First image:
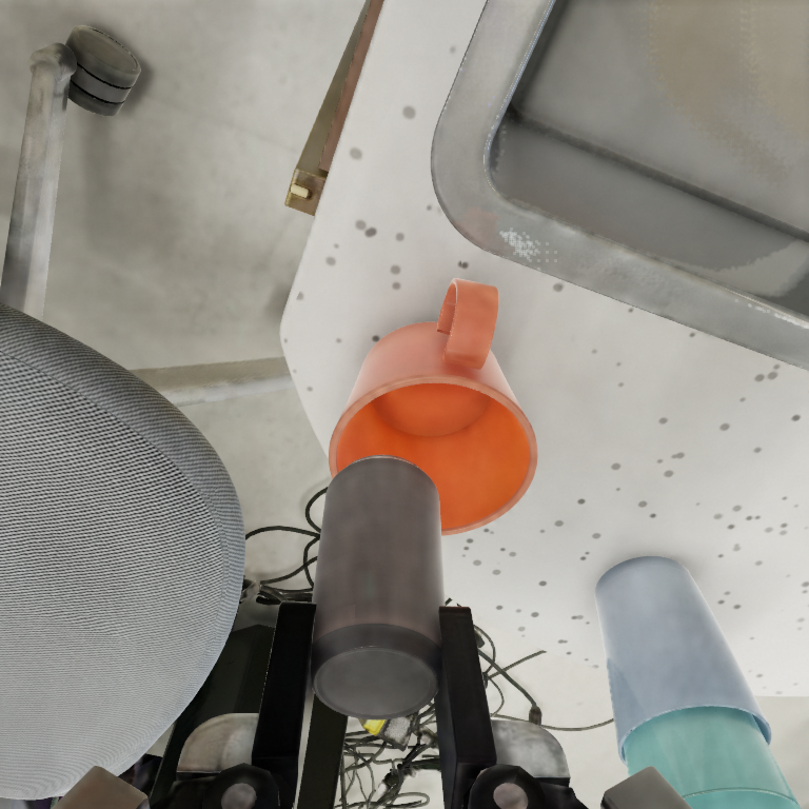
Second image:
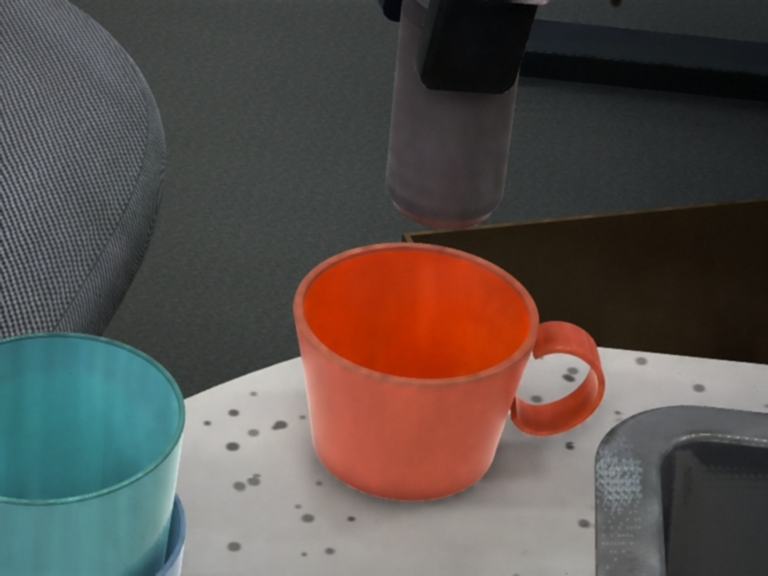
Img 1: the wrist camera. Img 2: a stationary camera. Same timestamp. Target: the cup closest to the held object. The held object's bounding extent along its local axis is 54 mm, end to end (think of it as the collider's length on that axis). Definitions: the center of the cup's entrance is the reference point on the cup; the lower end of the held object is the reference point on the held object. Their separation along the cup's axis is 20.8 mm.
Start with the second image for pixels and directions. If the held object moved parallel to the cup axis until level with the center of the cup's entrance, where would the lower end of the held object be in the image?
(435, 274)
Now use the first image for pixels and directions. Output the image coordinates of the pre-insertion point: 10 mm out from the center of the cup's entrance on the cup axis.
(433, 488)
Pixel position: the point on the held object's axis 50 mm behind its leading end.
(375, 667)
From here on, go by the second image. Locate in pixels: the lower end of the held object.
(442, 201)
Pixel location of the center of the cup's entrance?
(416, 309)
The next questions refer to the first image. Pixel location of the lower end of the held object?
(383, 491)
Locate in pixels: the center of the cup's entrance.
(432, 463)
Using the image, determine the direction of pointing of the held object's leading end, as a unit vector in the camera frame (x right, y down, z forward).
[0.00, -0.58, 0.81]
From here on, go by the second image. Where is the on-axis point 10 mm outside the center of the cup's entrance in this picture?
(420, 273)
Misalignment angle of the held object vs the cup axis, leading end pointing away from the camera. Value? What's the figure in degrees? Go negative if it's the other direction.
0
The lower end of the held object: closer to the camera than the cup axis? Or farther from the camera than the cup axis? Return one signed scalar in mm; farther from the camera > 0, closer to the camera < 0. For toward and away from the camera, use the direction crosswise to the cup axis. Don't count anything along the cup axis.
15.3
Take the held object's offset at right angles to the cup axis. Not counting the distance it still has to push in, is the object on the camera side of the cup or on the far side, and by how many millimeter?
On the far side, 15.3 mm.
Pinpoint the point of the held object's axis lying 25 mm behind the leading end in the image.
(453, 109)
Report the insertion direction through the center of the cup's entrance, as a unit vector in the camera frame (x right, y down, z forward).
[-0.07, 0.82, 0.56]
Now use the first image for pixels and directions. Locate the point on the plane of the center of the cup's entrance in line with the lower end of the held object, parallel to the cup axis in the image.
(385, 439)
